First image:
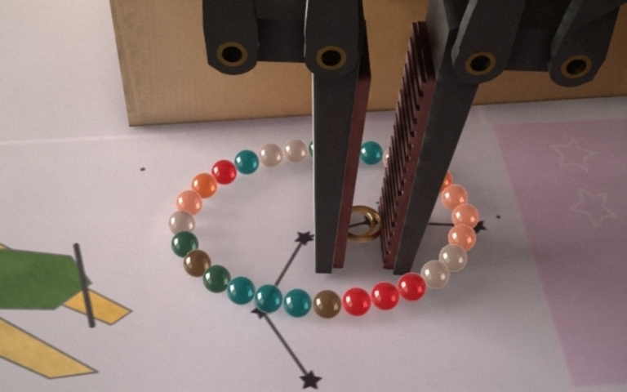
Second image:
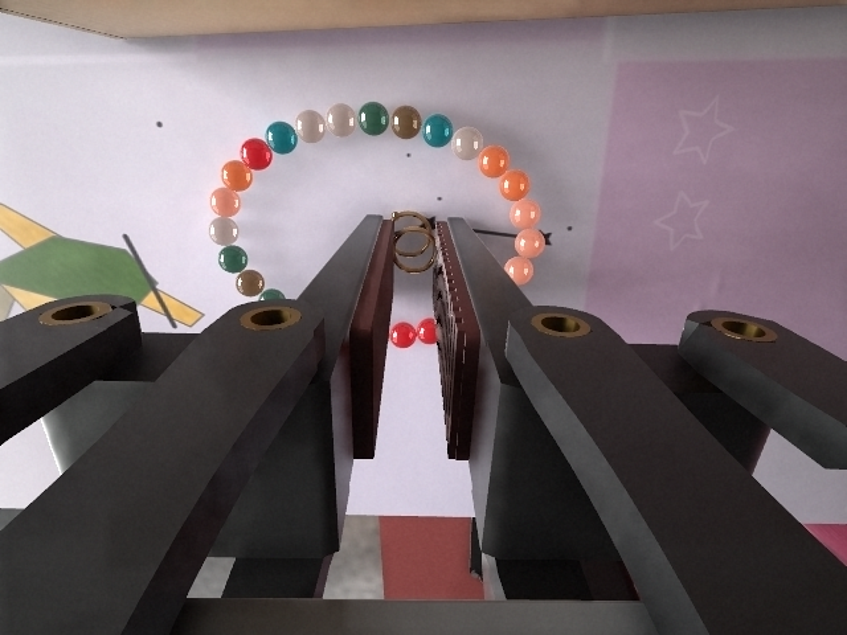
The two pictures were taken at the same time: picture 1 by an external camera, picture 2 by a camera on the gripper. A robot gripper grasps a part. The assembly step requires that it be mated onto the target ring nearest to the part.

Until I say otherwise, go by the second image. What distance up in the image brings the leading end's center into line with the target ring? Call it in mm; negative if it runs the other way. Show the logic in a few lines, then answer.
Leading end at (415,248), target ring at (407,234)
Gap along the axis ≈ 1.6 mm
Pushed straight on, it lands at (415,247)
Its miss has a component of 13.0 px down in the image
Scale that way ≈ 3.66 px/mm
Offset = 13.0 / 3.66 = 3.6 mm
So: +3.6

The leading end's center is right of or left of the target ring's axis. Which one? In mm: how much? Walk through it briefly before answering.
Leading end at (415,248), target ring at (407,234)
Gap along the axis ≈ 1.6 mm
Pushed straight on, it lands at (415,247)
Its miss has a component of 8.2 px right
Scale that way ≈ 3.7 px/mm
Offset = 8.2 / 3.7 = 2.2 mm
So: 2.2 mm right
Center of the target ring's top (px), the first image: (353,220)
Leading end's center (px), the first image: (361,226)
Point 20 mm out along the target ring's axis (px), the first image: (355,173)
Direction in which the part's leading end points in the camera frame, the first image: [-0.06, 0.66, 0.75]
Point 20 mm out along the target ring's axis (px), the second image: (400,253)
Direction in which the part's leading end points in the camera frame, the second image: [-0.02, -0.40, 0.92]
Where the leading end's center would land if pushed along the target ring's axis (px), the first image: (361,229)

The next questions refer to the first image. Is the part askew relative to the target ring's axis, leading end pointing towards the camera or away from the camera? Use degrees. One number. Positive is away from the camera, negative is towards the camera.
0
